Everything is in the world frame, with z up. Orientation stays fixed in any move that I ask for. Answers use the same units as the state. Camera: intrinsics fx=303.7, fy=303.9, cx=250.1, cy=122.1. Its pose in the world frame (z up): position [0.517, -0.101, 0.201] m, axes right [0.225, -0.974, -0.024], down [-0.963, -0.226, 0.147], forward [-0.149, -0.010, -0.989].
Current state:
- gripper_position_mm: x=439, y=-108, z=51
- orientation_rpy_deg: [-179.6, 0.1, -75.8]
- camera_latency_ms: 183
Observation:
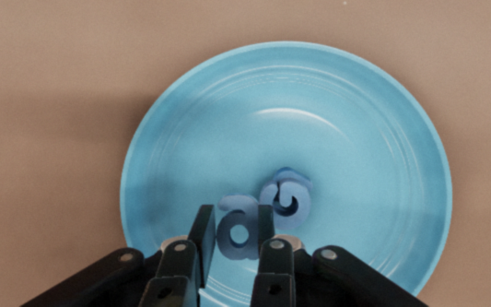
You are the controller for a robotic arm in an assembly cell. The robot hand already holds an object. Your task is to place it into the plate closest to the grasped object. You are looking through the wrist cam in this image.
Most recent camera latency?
183 ms

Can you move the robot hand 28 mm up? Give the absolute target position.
x=439, y=-108, z=79
